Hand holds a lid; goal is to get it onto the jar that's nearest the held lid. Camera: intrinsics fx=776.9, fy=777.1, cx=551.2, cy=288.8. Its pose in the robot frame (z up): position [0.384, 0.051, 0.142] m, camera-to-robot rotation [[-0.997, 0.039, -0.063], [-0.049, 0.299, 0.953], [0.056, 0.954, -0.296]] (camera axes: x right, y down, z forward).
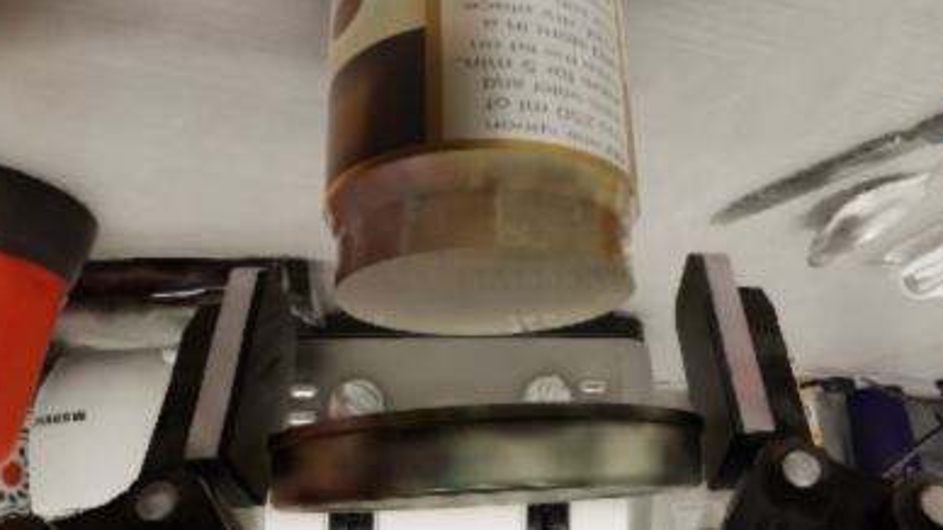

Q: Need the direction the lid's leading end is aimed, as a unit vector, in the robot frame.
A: [0.00, -0.01, -1.00]
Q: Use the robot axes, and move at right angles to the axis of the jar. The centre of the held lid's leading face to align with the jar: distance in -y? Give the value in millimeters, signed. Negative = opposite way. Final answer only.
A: -29.1
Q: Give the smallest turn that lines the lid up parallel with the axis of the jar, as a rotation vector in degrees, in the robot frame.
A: [1, 0, 0]
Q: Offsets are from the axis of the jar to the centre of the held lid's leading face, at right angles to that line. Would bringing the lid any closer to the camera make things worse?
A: Yes
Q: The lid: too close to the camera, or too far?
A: Too close
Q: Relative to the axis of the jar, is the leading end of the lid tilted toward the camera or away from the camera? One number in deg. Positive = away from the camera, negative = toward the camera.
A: -1
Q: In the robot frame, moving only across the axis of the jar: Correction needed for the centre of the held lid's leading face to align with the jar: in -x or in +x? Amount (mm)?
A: 0.3 mm +x
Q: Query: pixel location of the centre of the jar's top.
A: (487, 298)
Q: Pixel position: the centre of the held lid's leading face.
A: (490, 434)
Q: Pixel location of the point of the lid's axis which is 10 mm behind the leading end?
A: (492, 492)
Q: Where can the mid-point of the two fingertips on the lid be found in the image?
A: (487, 254)
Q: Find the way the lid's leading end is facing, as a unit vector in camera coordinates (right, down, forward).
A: [-0.06, -0.96, 0.29]
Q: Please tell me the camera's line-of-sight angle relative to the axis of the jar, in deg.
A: 73
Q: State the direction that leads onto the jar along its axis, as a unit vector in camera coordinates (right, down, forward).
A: [-0.06, -0.95, 0.30]
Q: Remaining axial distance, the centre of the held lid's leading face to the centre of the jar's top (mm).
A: 34.0 mm
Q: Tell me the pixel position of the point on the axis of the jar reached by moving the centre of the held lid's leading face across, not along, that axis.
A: (492, 451)
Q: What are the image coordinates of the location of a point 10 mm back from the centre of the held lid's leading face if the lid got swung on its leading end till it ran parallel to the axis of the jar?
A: (492, 492)
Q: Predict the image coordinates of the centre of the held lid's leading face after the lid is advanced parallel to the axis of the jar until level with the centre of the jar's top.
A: (484, 255)
